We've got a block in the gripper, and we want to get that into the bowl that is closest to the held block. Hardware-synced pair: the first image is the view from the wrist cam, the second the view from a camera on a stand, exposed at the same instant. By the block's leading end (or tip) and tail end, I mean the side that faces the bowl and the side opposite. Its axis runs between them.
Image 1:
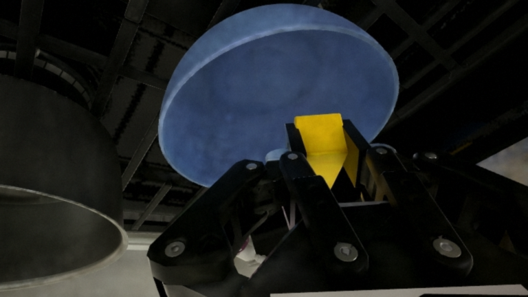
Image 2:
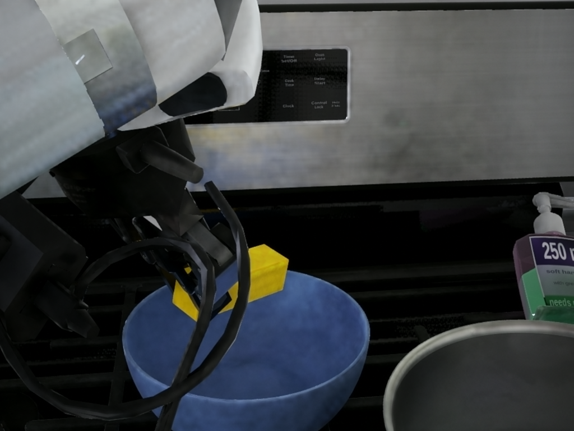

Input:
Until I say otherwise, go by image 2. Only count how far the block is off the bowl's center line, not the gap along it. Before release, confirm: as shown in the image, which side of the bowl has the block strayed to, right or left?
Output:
Left

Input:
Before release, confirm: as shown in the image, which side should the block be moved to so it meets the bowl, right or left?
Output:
Right

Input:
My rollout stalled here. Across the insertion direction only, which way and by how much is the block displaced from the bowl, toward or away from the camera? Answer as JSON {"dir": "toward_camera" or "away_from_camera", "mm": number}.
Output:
{"dir": "away_from_camera", "mm": 9.1}

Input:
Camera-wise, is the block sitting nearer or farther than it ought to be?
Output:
farther

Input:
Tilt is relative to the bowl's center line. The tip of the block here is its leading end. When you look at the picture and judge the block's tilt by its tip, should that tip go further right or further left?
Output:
The tip should go further right.

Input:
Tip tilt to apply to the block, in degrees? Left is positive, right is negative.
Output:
-10°

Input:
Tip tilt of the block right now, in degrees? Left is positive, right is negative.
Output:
+10°
